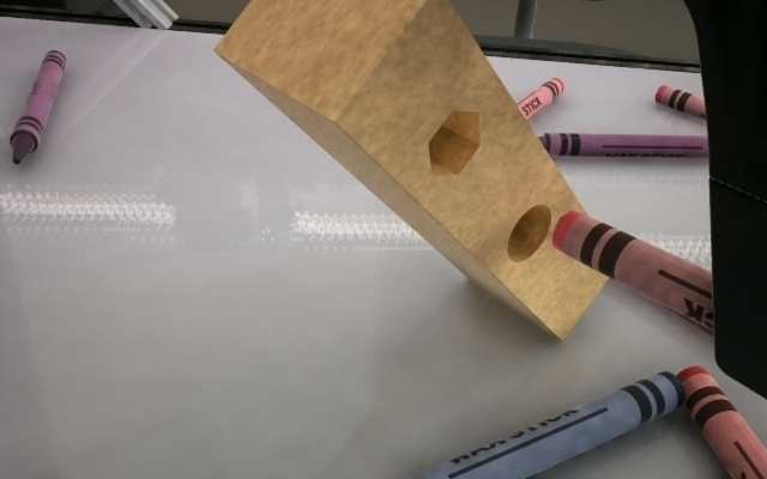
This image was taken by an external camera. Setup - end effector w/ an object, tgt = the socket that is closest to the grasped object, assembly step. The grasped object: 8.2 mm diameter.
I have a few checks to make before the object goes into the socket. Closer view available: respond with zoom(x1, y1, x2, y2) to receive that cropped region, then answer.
zoom(440, 80, 750, 390)
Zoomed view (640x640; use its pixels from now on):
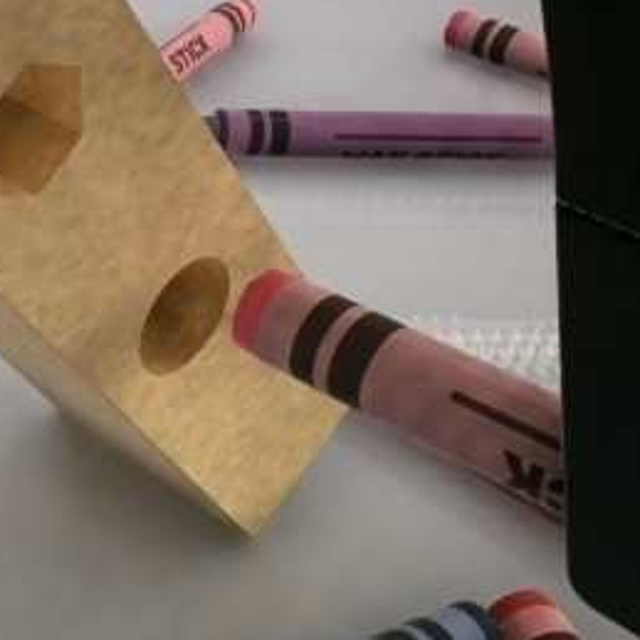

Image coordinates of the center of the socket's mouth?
(185, 317)

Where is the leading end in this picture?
(256, 307)

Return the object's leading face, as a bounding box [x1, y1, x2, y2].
[227, 266, 284, 348]

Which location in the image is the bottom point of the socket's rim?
(150, 374)

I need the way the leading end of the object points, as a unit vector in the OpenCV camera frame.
[-0.64, -0.40, 0.65]

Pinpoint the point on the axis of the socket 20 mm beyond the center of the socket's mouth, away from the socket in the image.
(361, 419)

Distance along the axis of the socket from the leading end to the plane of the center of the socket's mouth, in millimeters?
7.1 mm

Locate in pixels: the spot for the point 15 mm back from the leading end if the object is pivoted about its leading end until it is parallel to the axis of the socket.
(397, 386)

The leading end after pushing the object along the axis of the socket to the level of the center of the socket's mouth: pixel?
(196, 274)

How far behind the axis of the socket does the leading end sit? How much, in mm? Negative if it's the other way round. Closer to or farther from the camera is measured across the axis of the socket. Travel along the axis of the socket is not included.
-2.3

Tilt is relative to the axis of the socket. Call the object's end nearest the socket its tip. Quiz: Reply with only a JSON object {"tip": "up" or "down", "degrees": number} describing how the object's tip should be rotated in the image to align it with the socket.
{"tip": "up", "degrees": 3}

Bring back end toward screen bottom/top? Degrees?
Toward screen bottom, 3°

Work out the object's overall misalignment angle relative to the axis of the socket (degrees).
3
